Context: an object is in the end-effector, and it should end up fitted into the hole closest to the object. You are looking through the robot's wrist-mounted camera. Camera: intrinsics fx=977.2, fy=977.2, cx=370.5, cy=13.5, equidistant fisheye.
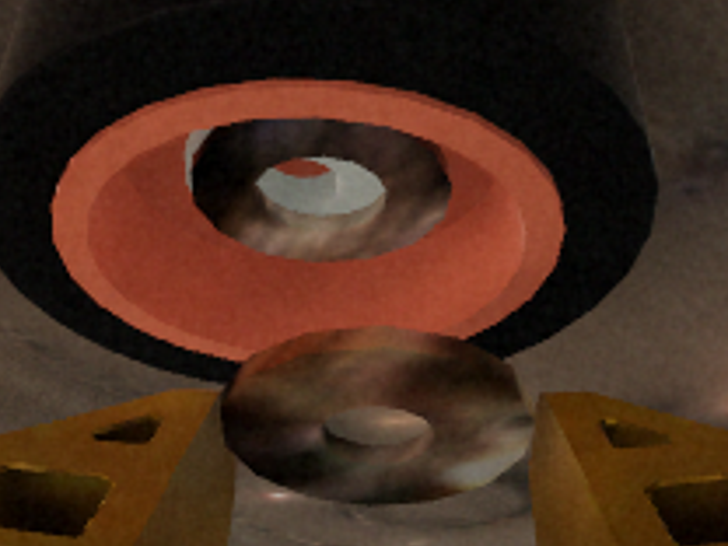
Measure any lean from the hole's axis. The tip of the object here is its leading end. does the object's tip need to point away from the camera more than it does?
no

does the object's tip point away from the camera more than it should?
yes

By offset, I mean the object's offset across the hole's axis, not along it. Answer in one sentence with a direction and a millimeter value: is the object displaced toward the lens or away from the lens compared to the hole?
It is displaced 6 mm away from the lens.

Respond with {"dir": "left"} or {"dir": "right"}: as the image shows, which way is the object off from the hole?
{"dir": "right"}

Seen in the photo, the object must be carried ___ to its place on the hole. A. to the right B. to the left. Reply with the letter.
B

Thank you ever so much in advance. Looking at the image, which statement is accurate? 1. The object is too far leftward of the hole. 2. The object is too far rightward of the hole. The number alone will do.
2
